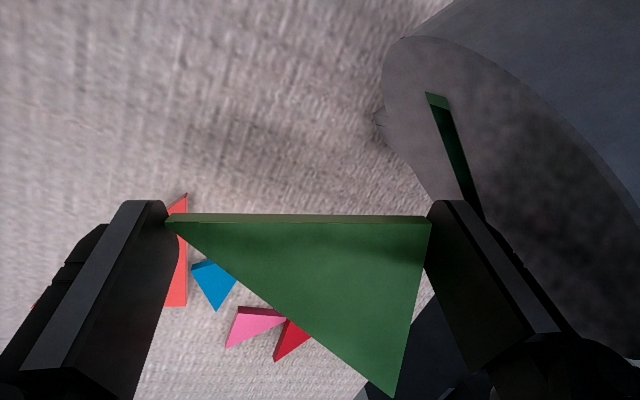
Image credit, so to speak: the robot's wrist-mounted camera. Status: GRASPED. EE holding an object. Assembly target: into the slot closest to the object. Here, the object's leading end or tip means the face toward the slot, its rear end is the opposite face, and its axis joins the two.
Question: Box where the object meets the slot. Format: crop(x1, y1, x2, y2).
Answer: crop(230, 10, 560, 340)
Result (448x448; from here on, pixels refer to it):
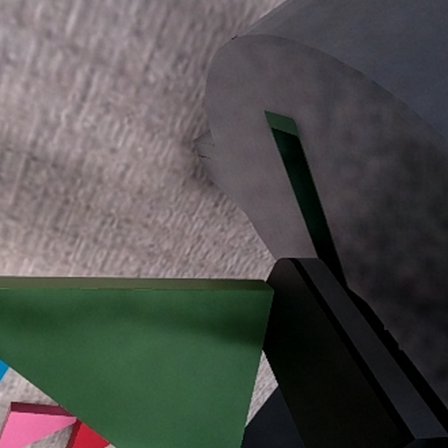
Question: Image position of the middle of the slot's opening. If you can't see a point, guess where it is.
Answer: (324, 249)
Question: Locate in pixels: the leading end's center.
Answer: (269, 284)
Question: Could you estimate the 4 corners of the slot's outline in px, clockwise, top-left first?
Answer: (270, 127), (298, 136), (365, 341), (341, 320)
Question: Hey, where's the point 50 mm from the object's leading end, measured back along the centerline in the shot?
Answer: (98, 420)
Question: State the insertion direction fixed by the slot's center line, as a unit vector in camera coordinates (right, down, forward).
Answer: [0.83, -0.55, -0.11]
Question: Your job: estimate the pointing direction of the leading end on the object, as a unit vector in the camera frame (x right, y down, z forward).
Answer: [0.75, -0.65, -0.15]
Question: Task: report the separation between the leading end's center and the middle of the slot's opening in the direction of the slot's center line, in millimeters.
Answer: 13.4 mm
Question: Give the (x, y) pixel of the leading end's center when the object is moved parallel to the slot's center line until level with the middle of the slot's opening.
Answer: (324, 250)
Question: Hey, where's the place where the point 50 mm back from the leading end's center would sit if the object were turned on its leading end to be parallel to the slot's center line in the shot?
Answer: (79, 401)
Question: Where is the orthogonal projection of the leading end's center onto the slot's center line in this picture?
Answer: (269, 284)
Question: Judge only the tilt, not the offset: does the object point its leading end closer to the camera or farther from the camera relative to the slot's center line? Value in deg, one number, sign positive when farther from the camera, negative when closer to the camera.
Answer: -4
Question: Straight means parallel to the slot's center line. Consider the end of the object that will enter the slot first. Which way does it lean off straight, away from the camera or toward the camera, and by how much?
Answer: Toward the camera, 4°
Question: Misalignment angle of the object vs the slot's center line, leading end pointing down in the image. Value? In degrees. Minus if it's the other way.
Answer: -7
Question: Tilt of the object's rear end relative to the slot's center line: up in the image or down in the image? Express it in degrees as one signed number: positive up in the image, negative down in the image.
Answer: -7
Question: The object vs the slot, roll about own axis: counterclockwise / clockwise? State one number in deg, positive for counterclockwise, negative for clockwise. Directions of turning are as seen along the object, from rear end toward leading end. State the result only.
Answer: 10
